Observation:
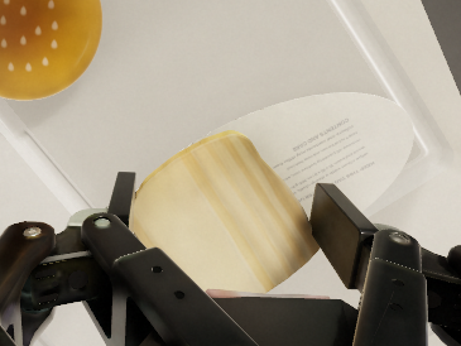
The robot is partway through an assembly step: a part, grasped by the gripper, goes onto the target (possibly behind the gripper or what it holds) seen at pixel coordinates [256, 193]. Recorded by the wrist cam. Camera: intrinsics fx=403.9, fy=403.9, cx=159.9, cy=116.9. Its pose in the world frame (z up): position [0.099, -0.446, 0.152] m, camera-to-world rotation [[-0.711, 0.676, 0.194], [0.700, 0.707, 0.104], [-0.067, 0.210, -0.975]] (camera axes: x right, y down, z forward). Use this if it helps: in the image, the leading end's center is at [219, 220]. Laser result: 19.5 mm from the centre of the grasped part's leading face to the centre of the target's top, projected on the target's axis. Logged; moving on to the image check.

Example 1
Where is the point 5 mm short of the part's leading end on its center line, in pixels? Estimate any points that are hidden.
[221, 225]
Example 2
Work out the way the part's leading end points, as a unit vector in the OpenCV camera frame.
[-0.01, -0.17, 0.99]
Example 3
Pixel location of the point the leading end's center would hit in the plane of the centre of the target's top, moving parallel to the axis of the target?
[216, 200]
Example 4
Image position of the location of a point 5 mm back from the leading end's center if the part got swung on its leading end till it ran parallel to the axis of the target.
[220, 225]
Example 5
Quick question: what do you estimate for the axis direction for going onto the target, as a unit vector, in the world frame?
[0.00, 0.00, -1.00]
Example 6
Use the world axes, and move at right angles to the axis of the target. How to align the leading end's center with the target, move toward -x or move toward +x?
-x
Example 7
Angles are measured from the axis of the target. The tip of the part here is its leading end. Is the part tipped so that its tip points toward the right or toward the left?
Its tip points toward the left.
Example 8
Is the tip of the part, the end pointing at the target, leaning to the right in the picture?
No
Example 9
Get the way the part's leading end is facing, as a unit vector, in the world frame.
[0.08, -0.02, -1.00]
